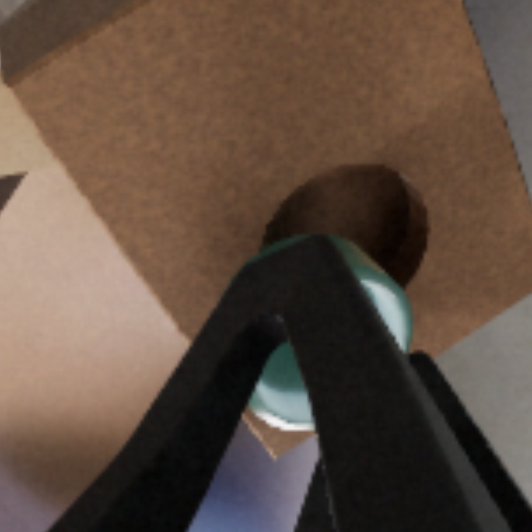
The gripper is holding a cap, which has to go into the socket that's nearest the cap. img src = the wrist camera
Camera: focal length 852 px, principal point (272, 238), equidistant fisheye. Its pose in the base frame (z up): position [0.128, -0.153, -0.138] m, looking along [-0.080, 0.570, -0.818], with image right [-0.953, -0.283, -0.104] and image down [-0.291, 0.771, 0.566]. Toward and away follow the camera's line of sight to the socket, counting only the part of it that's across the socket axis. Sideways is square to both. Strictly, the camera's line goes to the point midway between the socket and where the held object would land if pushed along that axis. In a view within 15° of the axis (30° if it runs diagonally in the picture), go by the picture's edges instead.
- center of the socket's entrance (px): (346, 249)
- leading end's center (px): (299, 315)
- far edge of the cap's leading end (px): (340, 366)
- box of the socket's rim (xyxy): [257, 163, 429, 329]
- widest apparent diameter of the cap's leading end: 180 px
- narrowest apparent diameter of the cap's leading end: 141 px
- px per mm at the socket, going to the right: 6.3
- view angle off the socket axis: 38.0 degrees
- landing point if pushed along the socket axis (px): (288, 299)
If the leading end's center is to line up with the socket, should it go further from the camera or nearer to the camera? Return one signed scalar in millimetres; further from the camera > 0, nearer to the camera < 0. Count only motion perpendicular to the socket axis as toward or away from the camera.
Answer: -0.8
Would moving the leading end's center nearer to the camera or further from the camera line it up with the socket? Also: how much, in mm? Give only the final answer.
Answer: 0.8 mm nearer
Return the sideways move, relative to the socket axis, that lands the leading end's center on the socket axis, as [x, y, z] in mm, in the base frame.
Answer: [-6.5, -9.1, -4.9]
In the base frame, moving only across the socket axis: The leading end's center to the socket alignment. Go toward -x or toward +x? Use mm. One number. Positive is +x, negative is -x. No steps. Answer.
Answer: -6.5
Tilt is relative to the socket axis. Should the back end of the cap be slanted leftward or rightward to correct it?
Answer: It should be slanted leftward.
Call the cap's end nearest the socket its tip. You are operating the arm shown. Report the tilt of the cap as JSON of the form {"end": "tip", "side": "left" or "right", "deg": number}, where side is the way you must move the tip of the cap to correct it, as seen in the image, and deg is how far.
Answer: {"end": "tip", "side": "right", "deg": 3.8}
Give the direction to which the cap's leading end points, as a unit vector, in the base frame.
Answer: [0.41, 0.27, -0.87]
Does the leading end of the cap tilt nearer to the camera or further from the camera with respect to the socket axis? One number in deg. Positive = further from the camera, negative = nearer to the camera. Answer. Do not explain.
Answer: +0.7
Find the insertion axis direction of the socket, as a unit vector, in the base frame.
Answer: [0.38, 0.21, -0.90]
